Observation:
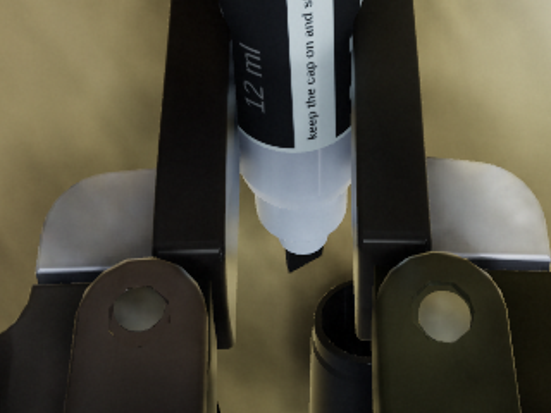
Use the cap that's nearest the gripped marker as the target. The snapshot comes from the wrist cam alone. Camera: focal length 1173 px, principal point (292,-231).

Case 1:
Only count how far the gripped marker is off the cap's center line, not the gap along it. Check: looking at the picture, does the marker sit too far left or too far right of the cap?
Too far left
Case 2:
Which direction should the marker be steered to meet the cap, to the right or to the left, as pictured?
It should be steered to the right.
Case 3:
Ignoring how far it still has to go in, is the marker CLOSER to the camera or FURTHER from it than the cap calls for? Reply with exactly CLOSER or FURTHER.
FURTHER
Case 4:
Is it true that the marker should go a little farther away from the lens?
No
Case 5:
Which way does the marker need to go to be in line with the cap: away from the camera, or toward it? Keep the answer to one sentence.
It needs to go toward the camera.
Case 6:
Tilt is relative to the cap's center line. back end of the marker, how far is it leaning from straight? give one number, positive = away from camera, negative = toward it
-11.2°
